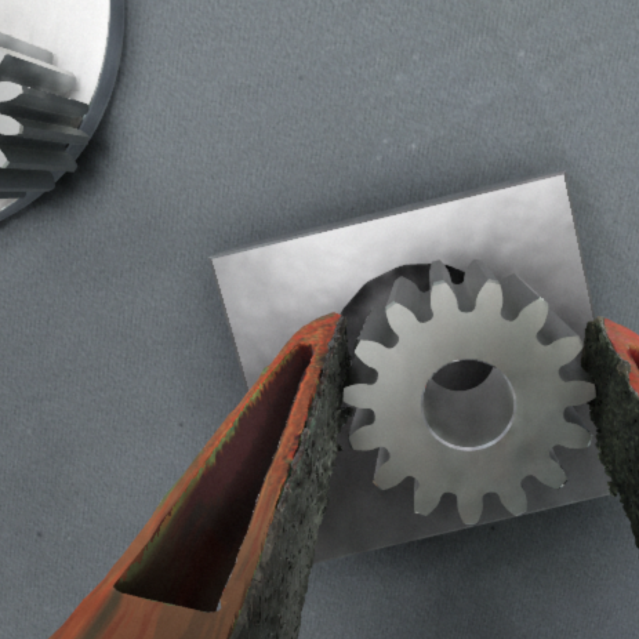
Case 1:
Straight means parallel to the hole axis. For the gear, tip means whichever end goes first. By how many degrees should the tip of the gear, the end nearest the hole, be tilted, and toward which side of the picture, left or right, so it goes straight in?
3° to the left

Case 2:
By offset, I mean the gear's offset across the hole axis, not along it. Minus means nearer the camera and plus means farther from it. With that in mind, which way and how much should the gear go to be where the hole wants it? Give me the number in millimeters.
+3.4 mm

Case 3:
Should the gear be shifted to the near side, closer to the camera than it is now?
No

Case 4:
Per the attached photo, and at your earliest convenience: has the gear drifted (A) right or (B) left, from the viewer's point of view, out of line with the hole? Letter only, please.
A
